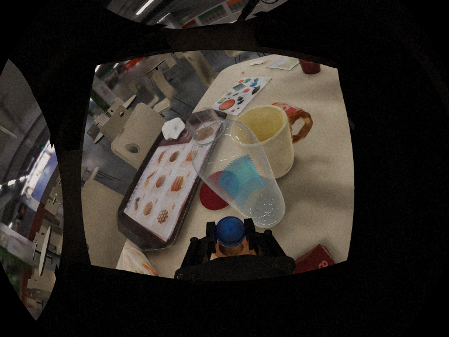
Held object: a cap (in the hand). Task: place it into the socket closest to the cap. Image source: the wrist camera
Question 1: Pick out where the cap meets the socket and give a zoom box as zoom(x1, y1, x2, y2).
zoom(180, 200, 280, 300)
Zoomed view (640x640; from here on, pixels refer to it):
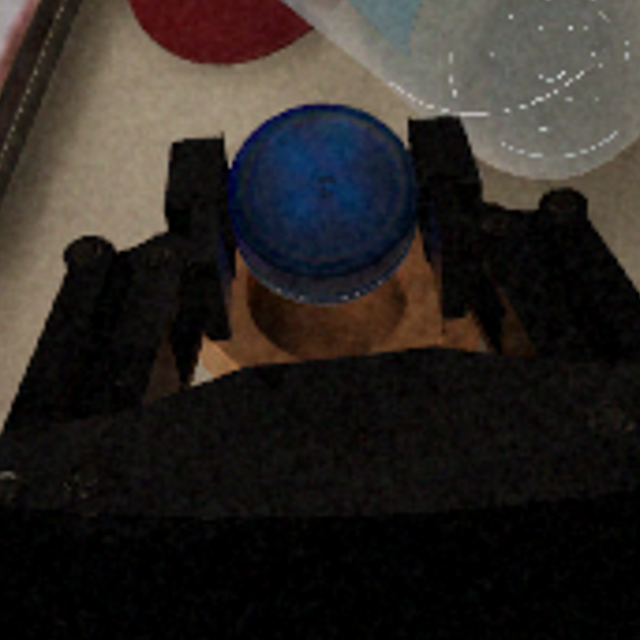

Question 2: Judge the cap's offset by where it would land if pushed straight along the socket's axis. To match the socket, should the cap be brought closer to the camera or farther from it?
Farther

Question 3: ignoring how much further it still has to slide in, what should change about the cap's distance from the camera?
make it farther

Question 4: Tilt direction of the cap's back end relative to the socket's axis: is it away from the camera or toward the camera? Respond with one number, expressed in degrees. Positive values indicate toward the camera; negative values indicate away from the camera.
+7

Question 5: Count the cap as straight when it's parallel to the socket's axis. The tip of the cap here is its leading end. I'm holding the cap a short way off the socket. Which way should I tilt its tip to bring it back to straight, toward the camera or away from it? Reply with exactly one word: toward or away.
toward

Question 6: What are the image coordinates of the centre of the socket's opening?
[327, 287]

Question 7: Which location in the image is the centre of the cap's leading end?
[324, 220]

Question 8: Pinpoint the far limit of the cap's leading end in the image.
[321, 139]

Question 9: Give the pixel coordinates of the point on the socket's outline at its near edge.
[329, 362]

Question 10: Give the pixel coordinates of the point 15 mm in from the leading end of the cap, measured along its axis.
[322, 189]

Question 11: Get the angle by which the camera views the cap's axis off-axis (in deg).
20°

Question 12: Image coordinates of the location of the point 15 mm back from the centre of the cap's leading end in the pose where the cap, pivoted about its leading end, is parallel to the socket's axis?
[322, 178]

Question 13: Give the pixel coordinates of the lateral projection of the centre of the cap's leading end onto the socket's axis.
[324, 209]

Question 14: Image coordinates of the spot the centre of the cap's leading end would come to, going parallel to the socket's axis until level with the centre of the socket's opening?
[326, 297]
